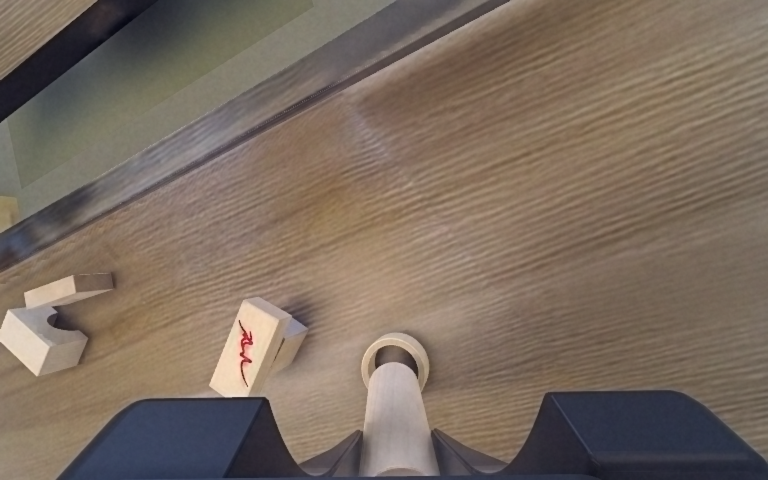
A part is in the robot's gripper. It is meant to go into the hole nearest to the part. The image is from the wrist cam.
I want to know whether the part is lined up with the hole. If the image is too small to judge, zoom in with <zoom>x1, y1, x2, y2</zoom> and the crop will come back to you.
<zoom>280, 250, 510, 480</zoom>
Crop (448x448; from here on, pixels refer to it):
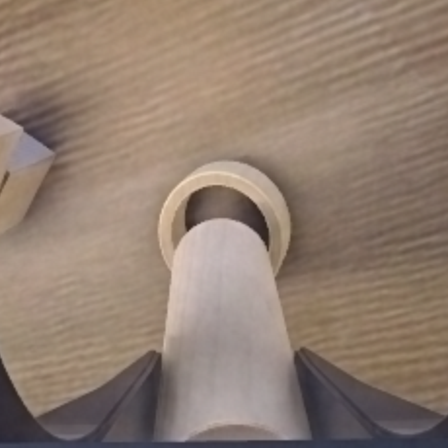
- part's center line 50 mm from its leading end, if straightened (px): (169, 352)

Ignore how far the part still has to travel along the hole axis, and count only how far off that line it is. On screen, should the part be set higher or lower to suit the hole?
higher
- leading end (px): (221, 267)
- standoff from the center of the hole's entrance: 9.4 mm
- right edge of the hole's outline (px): (270, 242)
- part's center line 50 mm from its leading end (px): (226, 364)

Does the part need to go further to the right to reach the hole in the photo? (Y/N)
N
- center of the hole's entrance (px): (219, 237)

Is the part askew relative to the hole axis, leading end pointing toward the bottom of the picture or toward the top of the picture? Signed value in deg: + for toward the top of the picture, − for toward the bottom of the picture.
2

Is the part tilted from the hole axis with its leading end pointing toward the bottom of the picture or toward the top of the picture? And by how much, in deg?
up, 2°
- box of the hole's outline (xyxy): [170, 185, 270, 290]
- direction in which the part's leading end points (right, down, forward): [0.00, 0.00, 1.00]

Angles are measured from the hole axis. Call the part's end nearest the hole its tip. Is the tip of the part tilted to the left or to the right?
The tip is tilted to the left.
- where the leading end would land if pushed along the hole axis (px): (228, 255)
